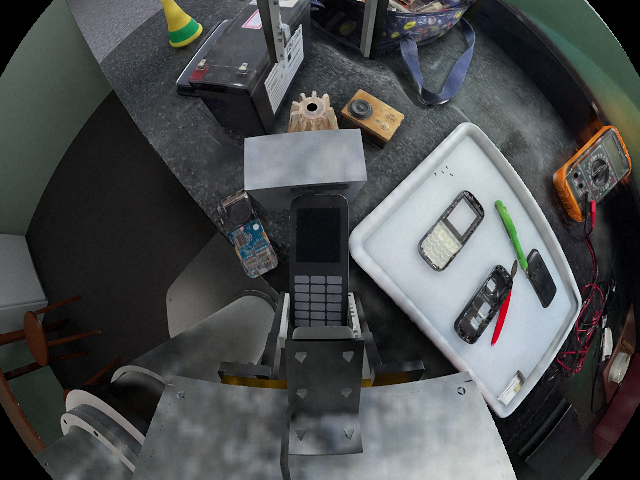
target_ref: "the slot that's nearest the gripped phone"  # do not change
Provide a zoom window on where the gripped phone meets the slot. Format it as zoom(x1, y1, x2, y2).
zoom(200, 170, 400, 370)
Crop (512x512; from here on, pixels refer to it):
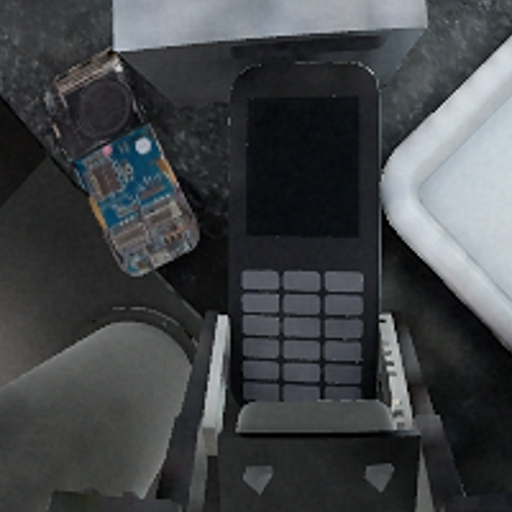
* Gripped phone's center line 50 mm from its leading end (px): [305, 235]
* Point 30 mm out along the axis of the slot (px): [315, 147]

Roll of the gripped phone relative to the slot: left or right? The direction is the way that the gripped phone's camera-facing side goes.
Left

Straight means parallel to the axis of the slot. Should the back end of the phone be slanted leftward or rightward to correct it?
It should be slanted rightward.

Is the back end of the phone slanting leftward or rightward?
It slants leftward.

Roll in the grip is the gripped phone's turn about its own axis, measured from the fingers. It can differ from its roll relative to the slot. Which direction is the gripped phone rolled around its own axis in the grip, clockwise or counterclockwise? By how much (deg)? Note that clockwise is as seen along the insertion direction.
Counterclockwise, 9 degrees
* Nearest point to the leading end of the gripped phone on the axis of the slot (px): [308, 63]
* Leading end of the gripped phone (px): [306, 66]

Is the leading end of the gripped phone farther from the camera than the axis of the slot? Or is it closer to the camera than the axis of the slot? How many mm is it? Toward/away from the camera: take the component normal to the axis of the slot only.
Can't tell exactly from this view: probably between 7 mm closer and 6 mm farther. I'd look again from closer, or from another side.
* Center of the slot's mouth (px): [306, 46]
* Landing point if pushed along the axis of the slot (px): [304, 50]
